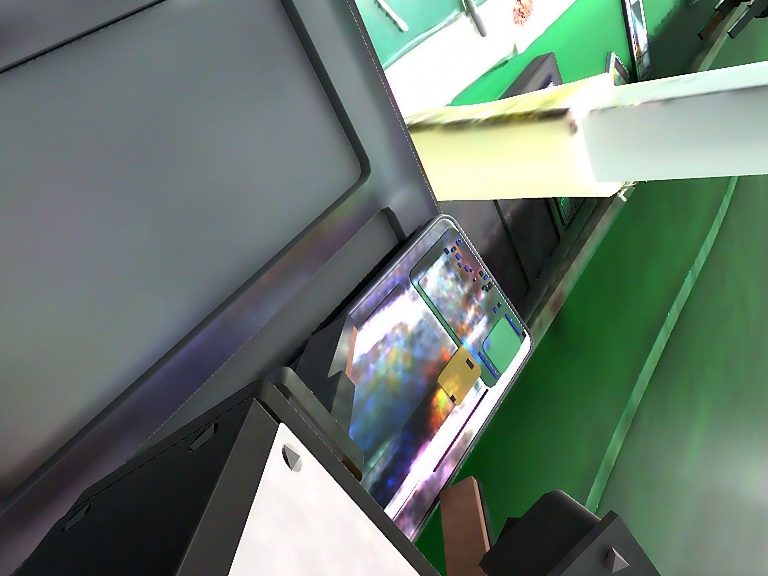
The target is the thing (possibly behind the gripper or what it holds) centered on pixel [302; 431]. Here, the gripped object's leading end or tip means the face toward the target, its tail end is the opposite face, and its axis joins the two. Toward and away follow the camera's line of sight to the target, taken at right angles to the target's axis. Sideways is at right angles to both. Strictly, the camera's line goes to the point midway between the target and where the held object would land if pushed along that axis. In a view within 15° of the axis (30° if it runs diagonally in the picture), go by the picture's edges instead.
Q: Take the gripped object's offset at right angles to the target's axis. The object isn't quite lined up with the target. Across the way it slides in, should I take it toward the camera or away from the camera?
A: toward

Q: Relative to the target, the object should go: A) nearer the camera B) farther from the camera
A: A

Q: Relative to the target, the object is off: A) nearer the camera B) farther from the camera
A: B

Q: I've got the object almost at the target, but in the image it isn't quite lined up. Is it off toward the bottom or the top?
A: top

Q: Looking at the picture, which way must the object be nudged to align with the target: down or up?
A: Down

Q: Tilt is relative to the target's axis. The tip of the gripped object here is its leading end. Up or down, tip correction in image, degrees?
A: Up 6°

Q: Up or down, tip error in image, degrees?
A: Down 6°

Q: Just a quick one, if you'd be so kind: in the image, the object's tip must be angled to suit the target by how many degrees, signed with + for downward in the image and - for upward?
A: -6°

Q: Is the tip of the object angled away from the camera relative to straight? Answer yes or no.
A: yes
